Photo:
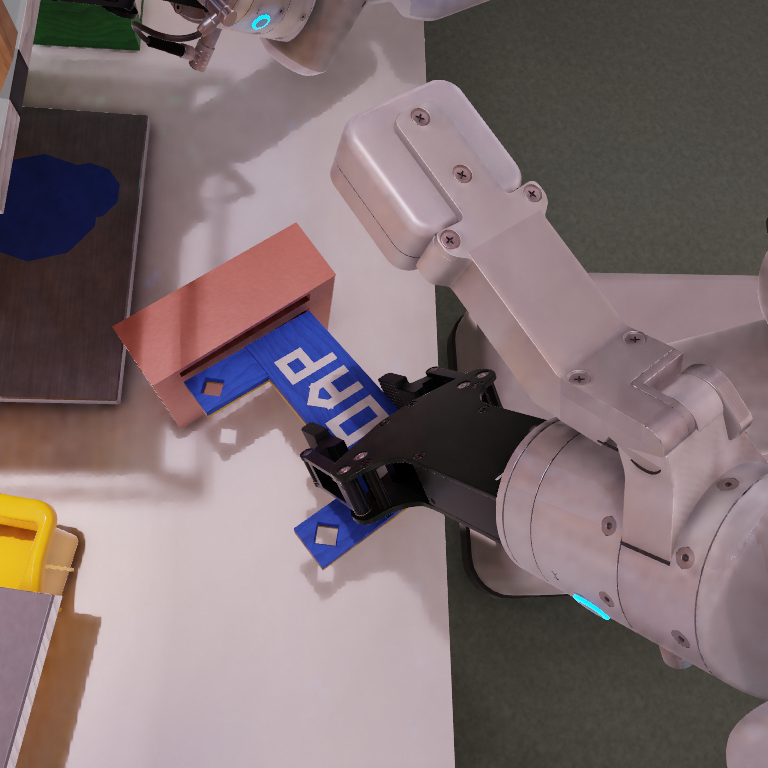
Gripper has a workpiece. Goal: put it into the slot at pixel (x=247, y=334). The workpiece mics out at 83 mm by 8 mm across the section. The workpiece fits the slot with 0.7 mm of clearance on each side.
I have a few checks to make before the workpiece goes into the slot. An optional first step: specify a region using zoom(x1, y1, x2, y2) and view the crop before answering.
zoom(30, 230, 390, 590)
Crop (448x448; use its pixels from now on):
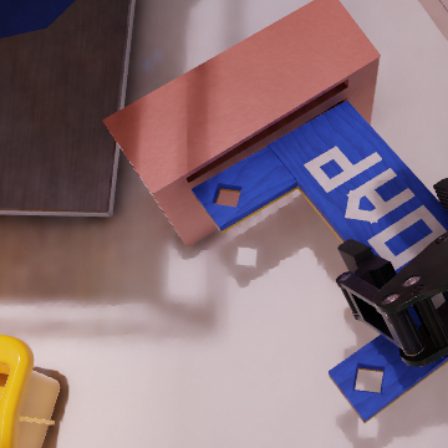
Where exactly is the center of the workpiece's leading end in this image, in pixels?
(272, 146)
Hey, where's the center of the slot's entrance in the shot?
(270, 130)
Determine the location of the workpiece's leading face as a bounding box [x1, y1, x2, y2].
[191, 99, 347, 194]
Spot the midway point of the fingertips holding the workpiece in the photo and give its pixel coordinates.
(404, 229)
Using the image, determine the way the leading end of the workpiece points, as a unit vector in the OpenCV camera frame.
[-0.62, -0.68, 0.38]
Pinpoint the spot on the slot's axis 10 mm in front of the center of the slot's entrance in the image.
(282, 147)
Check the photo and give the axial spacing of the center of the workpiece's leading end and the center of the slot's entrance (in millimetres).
4 mm
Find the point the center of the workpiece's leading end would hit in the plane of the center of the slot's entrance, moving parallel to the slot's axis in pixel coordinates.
(268, 140)
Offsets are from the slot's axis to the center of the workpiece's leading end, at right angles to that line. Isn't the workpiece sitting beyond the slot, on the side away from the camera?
Yes
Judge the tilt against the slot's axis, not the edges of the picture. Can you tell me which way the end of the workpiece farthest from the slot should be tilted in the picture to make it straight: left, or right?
Left
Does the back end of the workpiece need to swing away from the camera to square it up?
Yes
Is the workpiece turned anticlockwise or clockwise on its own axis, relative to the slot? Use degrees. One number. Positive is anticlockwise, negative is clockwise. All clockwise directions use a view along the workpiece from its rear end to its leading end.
-6
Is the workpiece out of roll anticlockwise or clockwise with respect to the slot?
clockwise
